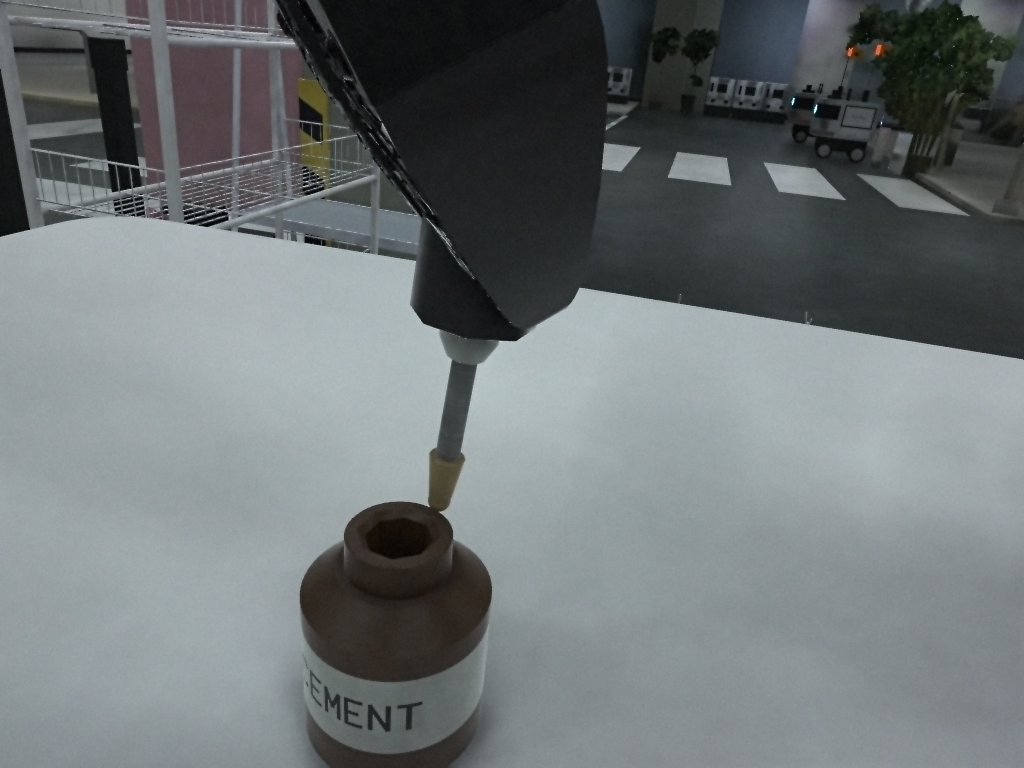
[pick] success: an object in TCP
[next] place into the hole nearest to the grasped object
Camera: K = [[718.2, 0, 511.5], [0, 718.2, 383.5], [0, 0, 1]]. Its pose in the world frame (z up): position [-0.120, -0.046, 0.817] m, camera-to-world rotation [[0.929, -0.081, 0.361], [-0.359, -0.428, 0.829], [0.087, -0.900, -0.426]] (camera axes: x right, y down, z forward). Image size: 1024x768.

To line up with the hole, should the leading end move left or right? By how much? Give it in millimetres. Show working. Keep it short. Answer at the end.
Leading end at (437, 509), hole at (399, 531)
Gap along the axis ≈ 1.5 mm
Pushed straight in, it lands at (437, 515)
Its miss has a component of 37.2 px right
Scale that way ≈ 4.85 px/mm
Offset = 37.2 / 4.85 = 7.7 mm
Final answer: left, 7.7 mm

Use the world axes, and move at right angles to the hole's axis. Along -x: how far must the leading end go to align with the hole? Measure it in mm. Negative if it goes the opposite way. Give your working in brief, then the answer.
Move right ≈ -7.7 mm, along [0.96, -0.27, 0.00]
Move farther from the camera ≈ -5.9 mm, along [0.27, 0.96, 0.00]
x: -7.7 × 0.96 + -5.9 × 0.27 = -9.0 mm
Final answer: 9.0

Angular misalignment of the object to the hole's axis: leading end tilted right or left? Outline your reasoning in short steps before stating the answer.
Leading end at (437, 509)
30 mm back along its center line: (460, 382)
If it were straight, that would be at (444, 381)
The difference has a component of 16.7 px right
At about 5.17 px/mm, that's 16.7 / 5.17 = 3.2 mm
Its upper end leans asin(3.2 / 30) = 6° that way, so its leading end points left
Final answer: left

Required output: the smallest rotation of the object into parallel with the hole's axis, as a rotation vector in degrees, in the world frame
[-1, -6, 0]

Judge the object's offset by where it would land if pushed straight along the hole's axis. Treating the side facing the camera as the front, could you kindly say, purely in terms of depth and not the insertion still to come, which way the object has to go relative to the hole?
Toward the front

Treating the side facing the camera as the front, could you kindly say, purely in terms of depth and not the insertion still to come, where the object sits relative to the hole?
Behind it

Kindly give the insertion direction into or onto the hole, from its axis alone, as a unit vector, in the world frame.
[0.00, 0.00, -1.00]

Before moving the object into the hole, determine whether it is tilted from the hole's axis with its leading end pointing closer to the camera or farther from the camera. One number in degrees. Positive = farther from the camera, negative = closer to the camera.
-1
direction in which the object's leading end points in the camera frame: [-0.19, 0.89, 0.40]
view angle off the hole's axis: 53 degrees
